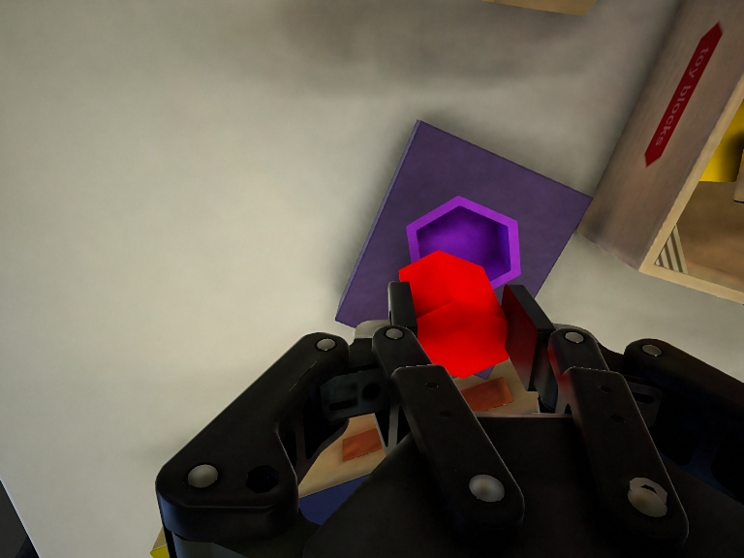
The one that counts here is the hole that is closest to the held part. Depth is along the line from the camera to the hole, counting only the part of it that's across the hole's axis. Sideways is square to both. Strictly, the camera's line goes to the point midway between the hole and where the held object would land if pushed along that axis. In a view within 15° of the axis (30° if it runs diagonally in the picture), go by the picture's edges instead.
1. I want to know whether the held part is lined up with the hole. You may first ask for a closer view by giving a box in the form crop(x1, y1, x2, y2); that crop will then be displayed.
crop(290, 170, 520, 400)
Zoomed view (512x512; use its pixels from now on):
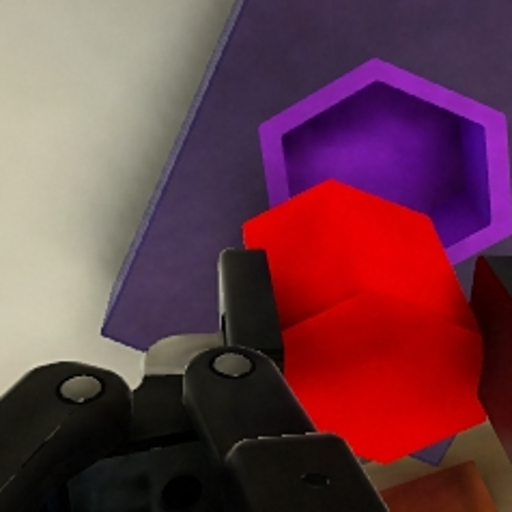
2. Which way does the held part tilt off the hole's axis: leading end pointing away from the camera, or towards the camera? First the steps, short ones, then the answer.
Leading end at (340, 258)
30 mm back along its center line: (365, 348)
If it were straight, that would be at (360, 321)
The difference has a component of 28.4 px away from the camera
At about 5.4 px/mm, that's 28.4 / 5.4 = 5.3 mm
Its rear end leans asin(5.3 / 30) = 10° that way, so its leading end points towards the camera
=> towards
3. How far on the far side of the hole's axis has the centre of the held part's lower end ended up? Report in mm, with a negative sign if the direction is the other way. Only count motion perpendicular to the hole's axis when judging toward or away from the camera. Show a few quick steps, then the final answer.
Leading end at (340, 258), hole at (387, 180)
Gap along the axis ≈ 15.1 mm
Pushed straight in, it lands at (332, 232)
Its miss has a component of 27.3 px away from the camera
Scale that way ≈ 4.57 px/mm
Offset = 27.3 / 4.57 = 6.0 mm
=> 6.0
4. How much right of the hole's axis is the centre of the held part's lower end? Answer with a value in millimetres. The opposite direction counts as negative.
-14.4
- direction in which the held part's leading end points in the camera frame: [-0.01, -0.50, 0.87]
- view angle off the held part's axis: 32°
